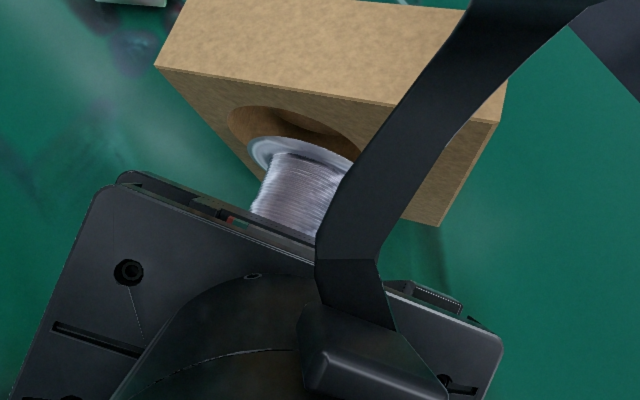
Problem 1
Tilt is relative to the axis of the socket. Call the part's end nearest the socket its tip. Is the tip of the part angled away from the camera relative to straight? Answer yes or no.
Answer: yes

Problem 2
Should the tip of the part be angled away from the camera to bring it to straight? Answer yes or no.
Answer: no

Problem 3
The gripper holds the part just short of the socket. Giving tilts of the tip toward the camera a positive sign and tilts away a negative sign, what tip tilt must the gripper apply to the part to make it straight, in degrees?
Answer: +2°

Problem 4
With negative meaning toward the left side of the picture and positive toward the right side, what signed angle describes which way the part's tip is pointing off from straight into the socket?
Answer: +3°

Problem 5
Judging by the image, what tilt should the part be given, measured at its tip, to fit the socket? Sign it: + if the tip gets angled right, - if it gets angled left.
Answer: -3°

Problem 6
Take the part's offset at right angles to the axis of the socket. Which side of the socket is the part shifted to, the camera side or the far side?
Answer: The far side, 7 mm.

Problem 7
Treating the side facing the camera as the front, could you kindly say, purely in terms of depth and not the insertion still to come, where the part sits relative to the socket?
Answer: Behind it

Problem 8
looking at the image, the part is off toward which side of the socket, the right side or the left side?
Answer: the right side

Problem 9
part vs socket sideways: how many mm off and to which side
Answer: 11 mm, right

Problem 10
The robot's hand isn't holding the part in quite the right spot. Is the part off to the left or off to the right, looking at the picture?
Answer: It's off to the right.
